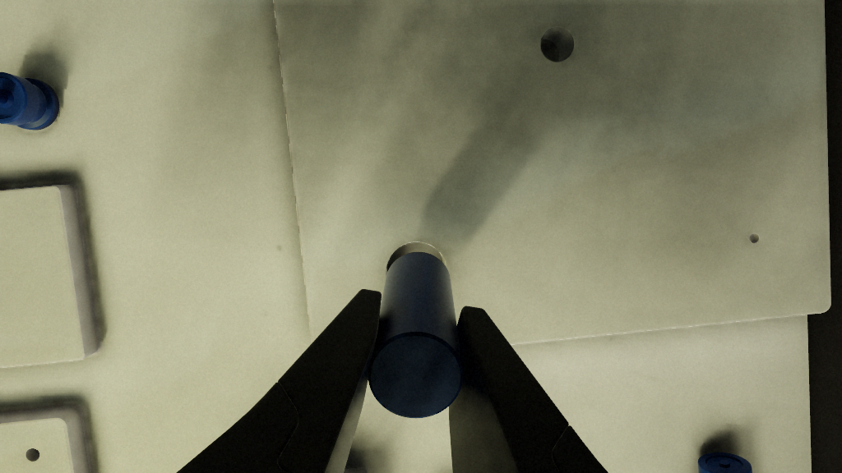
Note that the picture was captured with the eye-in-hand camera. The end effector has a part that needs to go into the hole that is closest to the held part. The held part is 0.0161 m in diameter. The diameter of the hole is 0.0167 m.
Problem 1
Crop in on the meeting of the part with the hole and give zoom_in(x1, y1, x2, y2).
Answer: zoom_in(320, 200, 530, 410)
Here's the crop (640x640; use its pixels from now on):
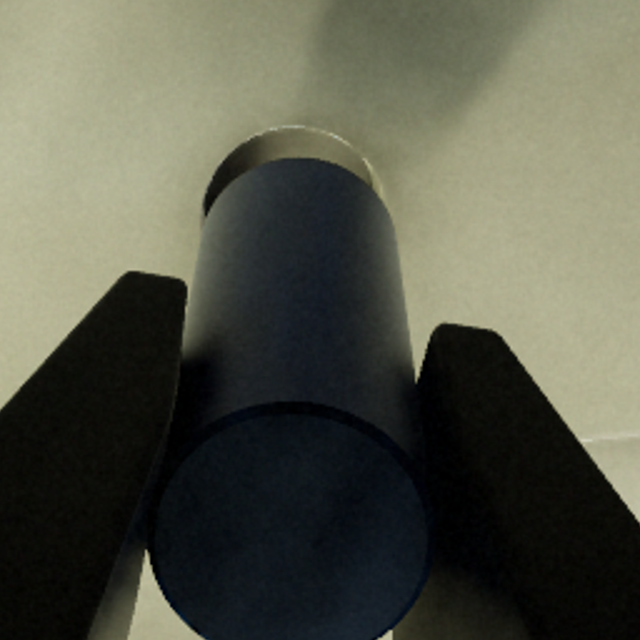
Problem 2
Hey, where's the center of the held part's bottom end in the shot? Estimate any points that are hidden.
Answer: (298, 250)
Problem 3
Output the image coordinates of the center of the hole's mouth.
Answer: (294, 219)
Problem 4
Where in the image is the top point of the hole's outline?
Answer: (294, 127)
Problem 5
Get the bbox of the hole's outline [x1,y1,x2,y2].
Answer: [202, 128, 385, 310]
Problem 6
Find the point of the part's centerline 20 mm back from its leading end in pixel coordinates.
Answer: (296, 342)
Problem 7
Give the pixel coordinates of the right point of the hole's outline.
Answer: (386, 218)
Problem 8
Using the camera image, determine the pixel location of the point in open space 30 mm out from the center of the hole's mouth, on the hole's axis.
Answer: (310, 281)
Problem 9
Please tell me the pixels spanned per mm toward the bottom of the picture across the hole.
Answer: 10.9
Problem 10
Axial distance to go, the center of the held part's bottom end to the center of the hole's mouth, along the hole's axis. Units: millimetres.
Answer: Unclear when looking along the axis: roughly 15 to 33 mm. A side view would settle it.
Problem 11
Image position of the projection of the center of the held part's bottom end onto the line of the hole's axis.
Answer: (302, 252)
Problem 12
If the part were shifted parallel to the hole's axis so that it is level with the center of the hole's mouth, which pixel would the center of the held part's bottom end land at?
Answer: (290, 217)
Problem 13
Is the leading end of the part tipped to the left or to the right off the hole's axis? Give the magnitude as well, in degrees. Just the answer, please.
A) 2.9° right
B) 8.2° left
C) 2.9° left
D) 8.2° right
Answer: A
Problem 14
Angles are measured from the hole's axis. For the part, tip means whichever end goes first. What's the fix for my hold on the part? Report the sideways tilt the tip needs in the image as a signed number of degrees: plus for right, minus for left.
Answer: -2.9°
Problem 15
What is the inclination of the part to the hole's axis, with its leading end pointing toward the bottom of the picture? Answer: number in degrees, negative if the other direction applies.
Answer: -9.1
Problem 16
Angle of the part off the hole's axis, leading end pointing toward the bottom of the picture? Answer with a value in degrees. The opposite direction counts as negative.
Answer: -9.1
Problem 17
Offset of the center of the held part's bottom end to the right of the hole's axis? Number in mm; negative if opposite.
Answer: -0.3
